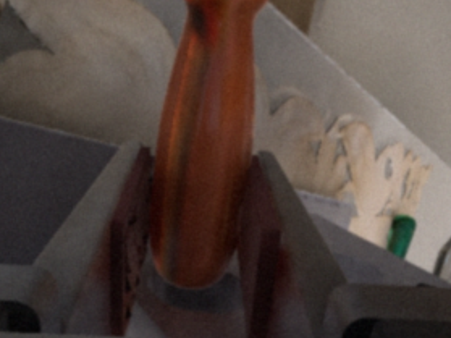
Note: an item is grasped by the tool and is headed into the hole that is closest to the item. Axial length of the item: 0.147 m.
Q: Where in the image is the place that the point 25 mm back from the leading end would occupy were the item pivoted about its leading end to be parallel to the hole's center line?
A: [202, 175]
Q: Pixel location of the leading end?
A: [188, 281]
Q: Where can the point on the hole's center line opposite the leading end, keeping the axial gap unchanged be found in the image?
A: [202, 286]
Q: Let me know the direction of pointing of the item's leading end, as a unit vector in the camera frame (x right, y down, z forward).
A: [-0.15, 0.91, 0.39]
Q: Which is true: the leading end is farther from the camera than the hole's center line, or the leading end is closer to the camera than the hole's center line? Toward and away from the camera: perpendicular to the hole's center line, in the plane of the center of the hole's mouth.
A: Farther
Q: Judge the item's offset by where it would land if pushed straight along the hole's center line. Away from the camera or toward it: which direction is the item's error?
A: Away from the camera.
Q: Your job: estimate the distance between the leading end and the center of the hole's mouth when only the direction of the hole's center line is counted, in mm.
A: 0.2
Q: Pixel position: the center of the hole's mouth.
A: [201, 287]
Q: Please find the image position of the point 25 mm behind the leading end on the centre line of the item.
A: [201, 175]
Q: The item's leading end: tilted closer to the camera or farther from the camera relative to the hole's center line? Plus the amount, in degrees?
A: 2° farther
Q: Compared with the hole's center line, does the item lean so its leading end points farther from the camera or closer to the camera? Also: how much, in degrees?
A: 2° farther
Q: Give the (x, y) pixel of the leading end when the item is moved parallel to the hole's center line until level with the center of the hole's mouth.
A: [188, 282]
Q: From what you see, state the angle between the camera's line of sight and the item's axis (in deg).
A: 63
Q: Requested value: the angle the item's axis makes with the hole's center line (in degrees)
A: 2
